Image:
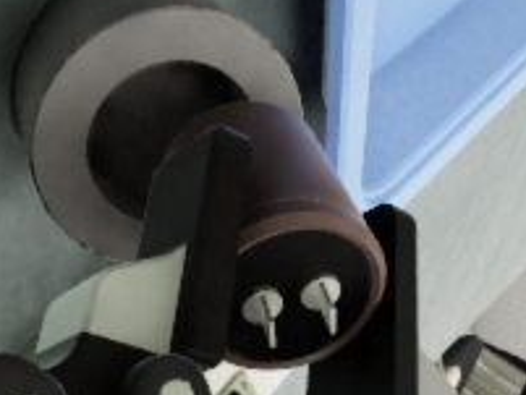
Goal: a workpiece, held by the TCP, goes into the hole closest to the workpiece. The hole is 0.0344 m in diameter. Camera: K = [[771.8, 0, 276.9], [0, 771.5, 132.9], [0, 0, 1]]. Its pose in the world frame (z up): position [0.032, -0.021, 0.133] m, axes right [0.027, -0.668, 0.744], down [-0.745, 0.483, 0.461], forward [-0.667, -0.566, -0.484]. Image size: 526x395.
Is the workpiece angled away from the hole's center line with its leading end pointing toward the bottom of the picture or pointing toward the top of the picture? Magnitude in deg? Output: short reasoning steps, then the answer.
Leading end at [240, 171]
30 mm back along its center line: [278, 265]
If it were straight, that would be at [298, 242]
The difference has a component of 20.5 px toward the bottom of the picture
At about 5.12 px/mm, that's 20.5 / 5.12 = 4.0 mm
Its rear end leans asin(4.0 / 30) = 8° that way, so its leading end points toward the top of the picture
So: 8 deg up
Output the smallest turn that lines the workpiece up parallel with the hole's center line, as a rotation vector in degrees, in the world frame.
[7, 5, -5]
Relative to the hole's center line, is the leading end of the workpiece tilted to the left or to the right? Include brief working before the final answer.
Leading end at [240, 171]
30 mm back along its center line: [278, 265]
If it were straight, that would be at [298, 242]
The difference has a component of 19.1 px to the left
At about 5.62 px/mm, that's 19.1 / 5.62 = 3.4 mm
Its rear end leans asin(3.4 / 30) = 7° that way, so its leading end points to the right
So: Right
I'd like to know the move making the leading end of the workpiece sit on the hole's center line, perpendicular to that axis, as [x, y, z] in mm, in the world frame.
[7.1, 9.3, -7.2]
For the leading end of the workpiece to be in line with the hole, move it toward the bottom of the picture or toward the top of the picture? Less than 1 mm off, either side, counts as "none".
Up
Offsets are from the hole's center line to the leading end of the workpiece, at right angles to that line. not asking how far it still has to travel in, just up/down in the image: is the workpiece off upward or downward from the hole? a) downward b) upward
a
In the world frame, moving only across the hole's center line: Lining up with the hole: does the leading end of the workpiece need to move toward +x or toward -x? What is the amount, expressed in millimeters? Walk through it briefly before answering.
Move to the right ≈ -12.2 mm, along [-0.09, -0.88, 0.47]
Move toward the bottom of the picture ≈ -6.3 mm, along [-0.94, 0.23, 0.24]
x: -12.2 × -0.09 + -6.3 × -0.94 = 7.0 mm
So: 7.0 mm +x
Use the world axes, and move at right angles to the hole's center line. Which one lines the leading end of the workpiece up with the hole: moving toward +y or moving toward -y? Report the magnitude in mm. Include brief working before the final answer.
Move to the right ≈ -12.2 mm, along [-0.09, -0.88, 0.47]
Move toward the bottom of the picture ≈ -6.3 mm, along [-0.94, 0.23, 0.24]
y: -12.2 × -0.88 + -6.3 × 0.23 = 9.3 mm
So: 9.3 mm +y
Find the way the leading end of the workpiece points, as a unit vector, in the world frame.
[-0.20, -0.54, -0.82]
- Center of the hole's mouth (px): [175, 144]
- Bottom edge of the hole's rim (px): [179, 221]
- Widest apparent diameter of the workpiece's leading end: 164 px
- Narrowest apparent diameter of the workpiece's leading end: 133 px
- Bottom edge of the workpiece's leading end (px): [239, 236]
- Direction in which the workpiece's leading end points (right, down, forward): [-0.25, -0.49, 0.83]
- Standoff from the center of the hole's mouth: 3.5 mm
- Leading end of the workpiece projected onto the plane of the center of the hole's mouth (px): [234, 164]
